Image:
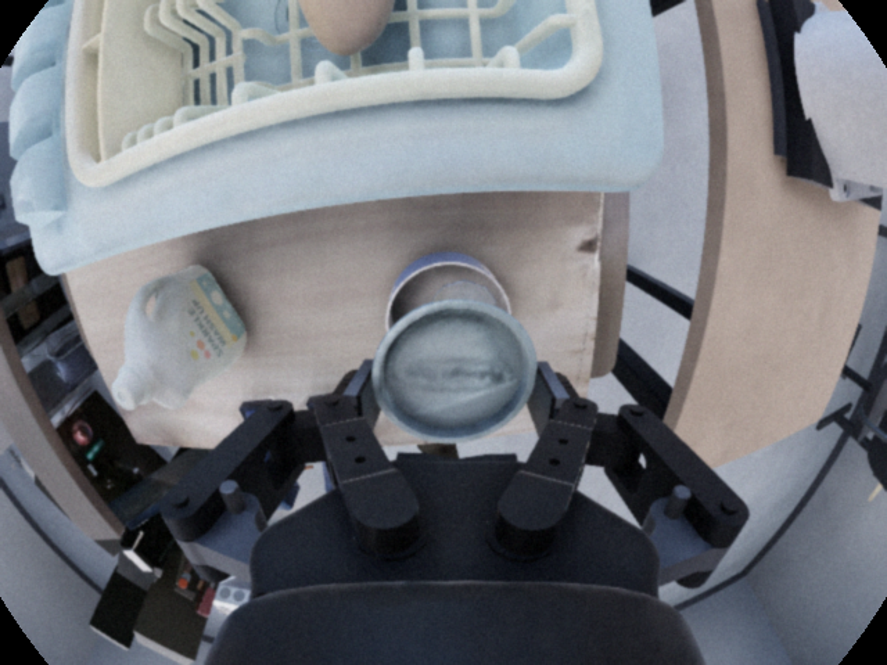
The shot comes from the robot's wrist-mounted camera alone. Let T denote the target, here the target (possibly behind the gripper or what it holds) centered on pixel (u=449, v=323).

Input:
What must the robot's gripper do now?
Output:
Move the gripped object 1.6 mm right and 5.5 mm toward the camera. Then guide it straight in.
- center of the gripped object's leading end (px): [454, 369]
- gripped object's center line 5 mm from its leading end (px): [455, 376]
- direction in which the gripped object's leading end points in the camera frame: [-0.08, -0.40, 0.91]
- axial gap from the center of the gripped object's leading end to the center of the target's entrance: 34.3 mm
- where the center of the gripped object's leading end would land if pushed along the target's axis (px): [447, 334]
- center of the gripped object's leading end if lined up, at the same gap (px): [455, 357]
